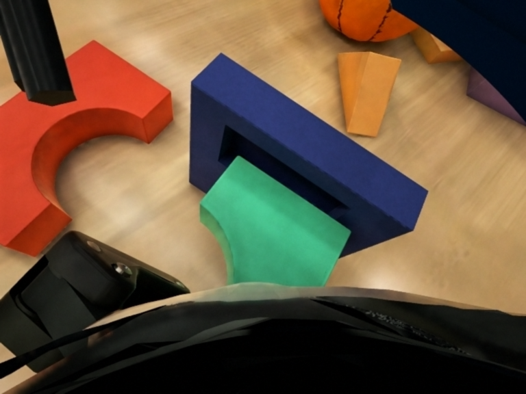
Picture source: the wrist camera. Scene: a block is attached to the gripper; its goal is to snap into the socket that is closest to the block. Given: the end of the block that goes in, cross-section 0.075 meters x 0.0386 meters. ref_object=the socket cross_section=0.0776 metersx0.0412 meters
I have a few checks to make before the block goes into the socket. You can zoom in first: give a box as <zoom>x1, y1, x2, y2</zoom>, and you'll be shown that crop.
<zoom>140, 60, 380, 300</zoom>
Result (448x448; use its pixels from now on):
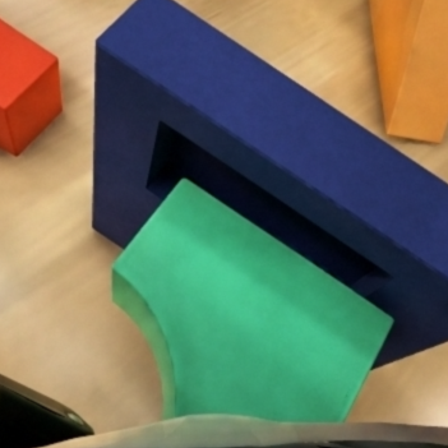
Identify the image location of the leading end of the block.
(272, 265)
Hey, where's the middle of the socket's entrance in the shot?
(256, 228)
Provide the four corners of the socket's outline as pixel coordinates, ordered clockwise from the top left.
(159, 119), (395, 277), (335, 316), (145, 188)
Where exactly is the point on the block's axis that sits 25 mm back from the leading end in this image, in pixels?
(232, 327)
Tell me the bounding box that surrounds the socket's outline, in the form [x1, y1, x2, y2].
[145, 119, 395, 316]
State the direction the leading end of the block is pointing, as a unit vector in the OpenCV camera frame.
[0.53, -0.76, 0.38]
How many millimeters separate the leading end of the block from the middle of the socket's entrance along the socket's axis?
1.7 mm
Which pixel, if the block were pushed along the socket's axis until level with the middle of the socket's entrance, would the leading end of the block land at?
(275, 261)
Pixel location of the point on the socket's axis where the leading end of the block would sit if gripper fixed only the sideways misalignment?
(254, 232)
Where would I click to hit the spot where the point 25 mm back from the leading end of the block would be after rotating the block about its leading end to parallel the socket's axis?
(233, 327)
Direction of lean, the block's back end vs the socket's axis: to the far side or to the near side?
far side
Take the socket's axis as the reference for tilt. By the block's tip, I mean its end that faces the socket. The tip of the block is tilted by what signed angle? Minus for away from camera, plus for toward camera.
+3°
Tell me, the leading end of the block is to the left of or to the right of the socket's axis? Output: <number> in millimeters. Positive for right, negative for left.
10.5
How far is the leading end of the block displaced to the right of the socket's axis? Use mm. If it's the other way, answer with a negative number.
10.5
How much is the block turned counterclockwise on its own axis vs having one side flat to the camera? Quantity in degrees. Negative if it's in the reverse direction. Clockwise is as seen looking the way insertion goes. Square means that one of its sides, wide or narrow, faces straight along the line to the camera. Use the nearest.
-4
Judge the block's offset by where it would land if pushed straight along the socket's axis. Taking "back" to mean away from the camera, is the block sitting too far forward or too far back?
too far back
